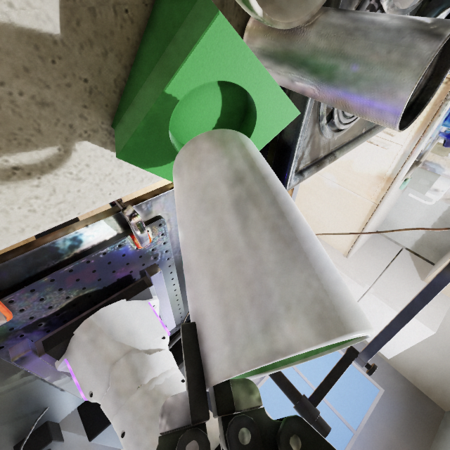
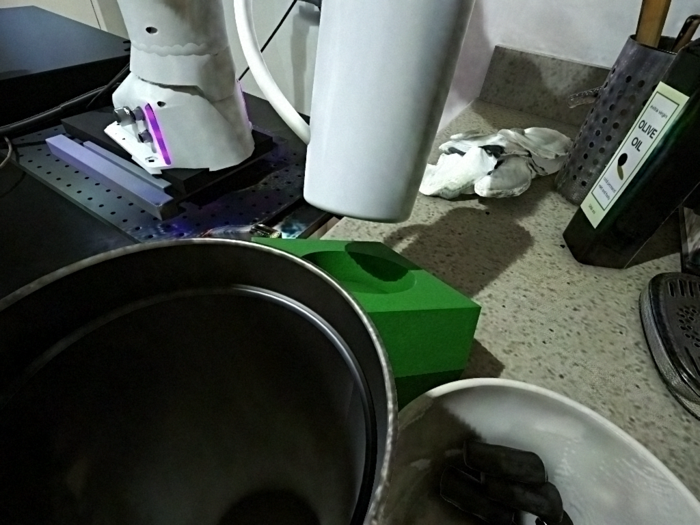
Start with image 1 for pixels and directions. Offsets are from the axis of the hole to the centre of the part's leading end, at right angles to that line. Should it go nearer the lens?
Yes
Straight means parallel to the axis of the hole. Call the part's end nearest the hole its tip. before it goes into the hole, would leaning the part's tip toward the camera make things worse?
no
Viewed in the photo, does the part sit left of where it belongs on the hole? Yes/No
Yes
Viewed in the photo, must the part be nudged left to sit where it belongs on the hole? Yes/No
No
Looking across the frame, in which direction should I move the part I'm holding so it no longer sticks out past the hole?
To the right.
